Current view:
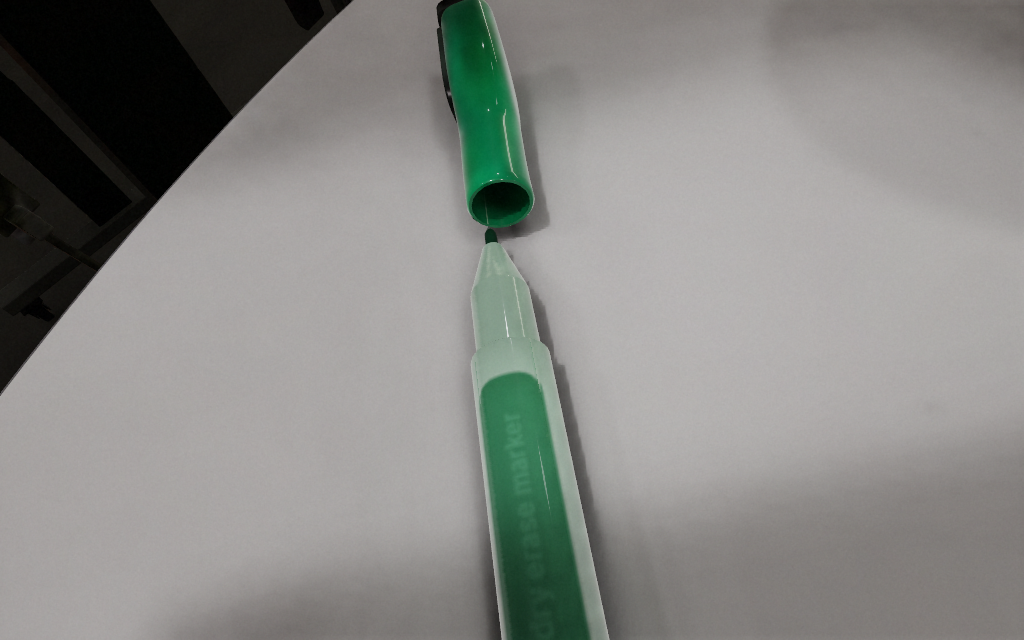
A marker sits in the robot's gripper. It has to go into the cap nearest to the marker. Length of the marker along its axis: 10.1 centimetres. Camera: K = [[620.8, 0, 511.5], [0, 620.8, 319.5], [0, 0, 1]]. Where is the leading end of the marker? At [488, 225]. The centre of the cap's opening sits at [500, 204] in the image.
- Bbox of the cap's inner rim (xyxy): [471, 182, 529, 225]
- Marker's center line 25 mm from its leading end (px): [510, 360]
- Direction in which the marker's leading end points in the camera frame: [-0.13, -0.79, 0.60]
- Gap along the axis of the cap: 2 mm
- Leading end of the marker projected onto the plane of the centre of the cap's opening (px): [487, 214]
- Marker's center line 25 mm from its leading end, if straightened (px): [510, 362]
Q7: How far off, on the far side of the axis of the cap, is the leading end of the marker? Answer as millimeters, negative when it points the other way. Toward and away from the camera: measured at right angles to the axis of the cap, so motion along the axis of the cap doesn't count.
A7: 2
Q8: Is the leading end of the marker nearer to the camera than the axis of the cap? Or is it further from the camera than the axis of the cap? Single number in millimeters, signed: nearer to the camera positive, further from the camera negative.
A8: -2
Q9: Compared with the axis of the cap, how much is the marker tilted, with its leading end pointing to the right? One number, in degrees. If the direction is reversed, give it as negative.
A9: 0
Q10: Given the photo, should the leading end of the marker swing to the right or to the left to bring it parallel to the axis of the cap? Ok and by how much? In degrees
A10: 0°
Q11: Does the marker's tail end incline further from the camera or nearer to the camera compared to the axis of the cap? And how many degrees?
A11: 1° nearer
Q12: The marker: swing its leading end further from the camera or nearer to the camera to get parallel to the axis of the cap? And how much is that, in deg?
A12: 1° nearer
